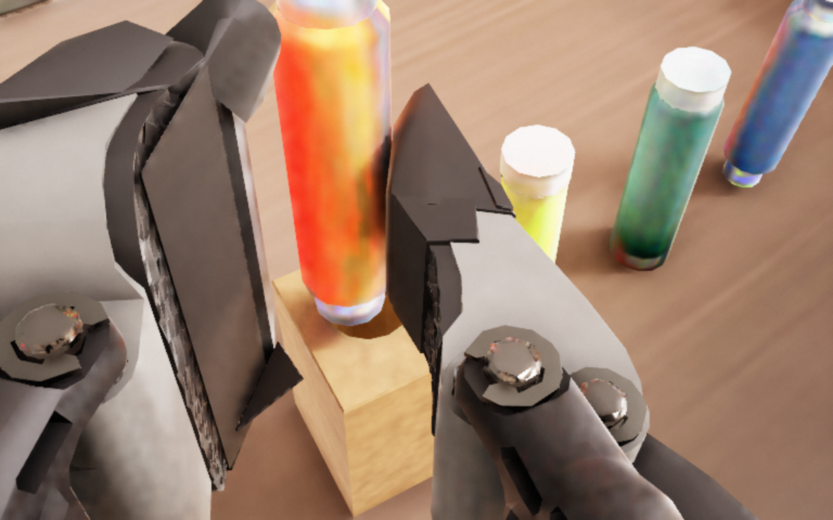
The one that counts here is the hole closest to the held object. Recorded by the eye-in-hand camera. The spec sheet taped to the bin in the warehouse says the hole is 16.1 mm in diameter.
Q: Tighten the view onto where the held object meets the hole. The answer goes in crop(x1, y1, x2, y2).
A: crop(100, 0, 600, 500)
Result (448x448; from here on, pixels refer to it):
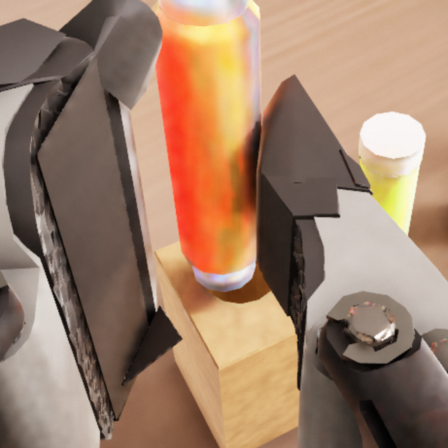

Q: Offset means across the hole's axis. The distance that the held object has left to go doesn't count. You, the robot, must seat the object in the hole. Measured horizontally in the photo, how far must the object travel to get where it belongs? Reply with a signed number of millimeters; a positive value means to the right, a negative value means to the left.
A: +3.1 mm

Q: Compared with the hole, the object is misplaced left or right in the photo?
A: Left
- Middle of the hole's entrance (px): (240, 269)
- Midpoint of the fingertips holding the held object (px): (212, 123)

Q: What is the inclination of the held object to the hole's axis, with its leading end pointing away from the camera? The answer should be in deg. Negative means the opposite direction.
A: -5.2

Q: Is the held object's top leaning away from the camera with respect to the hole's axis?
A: Yes
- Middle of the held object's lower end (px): (224, 267)
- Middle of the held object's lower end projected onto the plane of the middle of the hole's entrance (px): (225, 283)
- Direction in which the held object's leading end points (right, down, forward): [-0.01, 0.67, 0.74]

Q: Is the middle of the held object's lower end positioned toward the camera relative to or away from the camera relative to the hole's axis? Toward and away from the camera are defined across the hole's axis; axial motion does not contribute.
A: Toward

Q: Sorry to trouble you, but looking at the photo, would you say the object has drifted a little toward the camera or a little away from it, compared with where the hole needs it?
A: toward
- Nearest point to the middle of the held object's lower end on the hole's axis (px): (239, 253)
